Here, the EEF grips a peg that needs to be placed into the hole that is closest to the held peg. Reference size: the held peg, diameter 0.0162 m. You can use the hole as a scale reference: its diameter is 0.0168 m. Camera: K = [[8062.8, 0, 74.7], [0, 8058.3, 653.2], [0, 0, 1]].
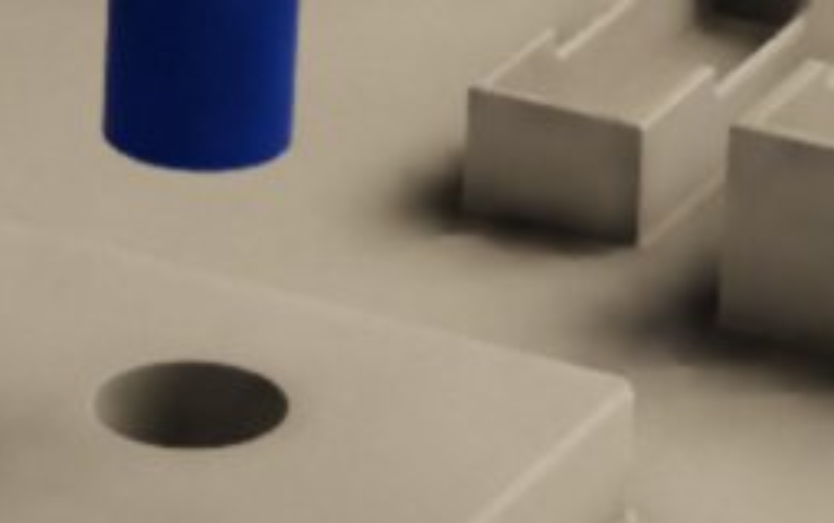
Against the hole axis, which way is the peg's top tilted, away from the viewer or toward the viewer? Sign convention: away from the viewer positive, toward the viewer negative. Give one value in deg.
4

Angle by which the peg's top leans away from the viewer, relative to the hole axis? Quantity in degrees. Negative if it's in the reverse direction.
4

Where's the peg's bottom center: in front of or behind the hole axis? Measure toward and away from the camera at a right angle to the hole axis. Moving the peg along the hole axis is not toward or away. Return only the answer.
Behind

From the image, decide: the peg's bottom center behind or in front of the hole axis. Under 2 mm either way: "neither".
Behind

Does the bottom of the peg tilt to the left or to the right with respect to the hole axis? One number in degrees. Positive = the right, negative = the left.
-2

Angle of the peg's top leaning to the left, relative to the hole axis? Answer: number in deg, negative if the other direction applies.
-2

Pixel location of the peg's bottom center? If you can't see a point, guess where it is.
(196, 140)

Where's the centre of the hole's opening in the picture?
(189, 403)

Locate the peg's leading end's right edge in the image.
(292, 144)

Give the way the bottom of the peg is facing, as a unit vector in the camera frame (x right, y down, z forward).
[-0.04, 0.91, 0.42]

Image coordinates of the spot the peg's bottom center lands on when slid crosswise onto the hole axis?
(195, 153)

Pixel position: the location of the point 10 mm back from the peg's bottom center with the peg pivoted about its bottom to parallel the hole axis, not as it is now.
(199, 32)

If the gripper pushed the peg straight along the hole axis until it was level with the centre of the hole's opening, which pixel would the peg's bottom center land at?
(191, 390)
